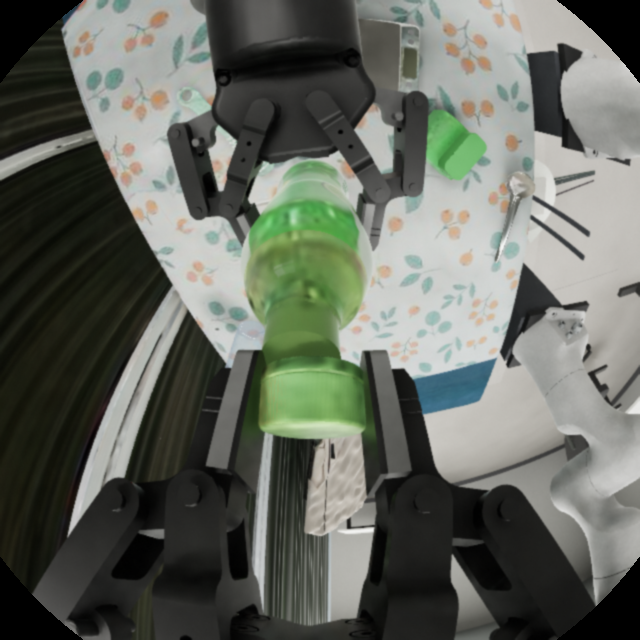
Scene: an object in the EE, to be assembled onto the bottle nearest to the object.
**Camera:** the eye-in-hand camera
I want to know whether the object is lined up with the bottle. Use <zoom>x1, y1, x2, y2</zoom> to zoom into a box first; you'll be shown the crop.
<zoom>200, 280, 410, 490</zoom>
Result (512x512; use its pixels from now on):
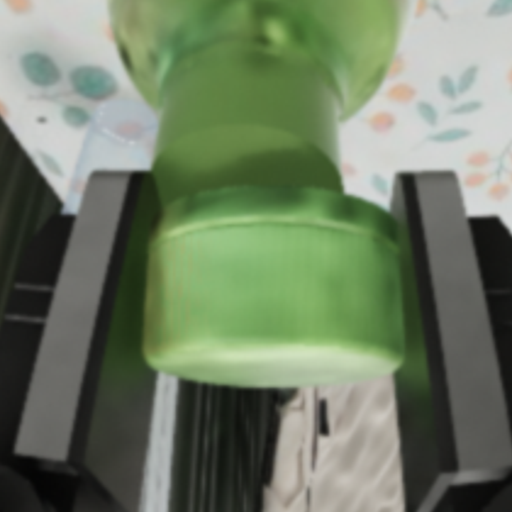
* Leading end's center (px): [274, 236]
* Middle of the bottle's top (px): [245, 195]
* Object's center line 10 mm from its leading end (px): [273, 315]
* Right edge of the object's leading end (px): [397, 238]
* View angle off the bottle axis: 50°
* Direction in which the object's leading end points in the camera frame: [0.00, -0.84, 0.54]
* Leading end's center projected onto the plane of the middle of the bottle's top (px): [275, 198]
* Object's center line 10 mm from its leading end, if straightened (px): [272, 306]
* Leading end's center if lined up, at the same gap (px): [242, 233]
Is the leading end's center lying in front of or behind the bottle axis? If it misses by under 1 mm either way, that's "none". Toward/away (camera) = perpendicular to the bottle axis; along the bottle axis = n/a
none
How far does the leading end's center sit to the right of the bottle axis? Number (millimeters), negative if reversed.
+3.9
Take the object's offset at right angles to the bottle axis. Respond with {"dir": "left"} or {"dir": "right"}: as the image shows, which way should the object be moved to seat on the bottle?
{"dir": "left"}
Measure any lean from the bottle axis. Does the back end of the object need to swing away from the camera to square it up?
No
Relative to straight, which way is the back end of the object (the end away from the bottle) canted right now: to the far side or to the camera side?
Far side
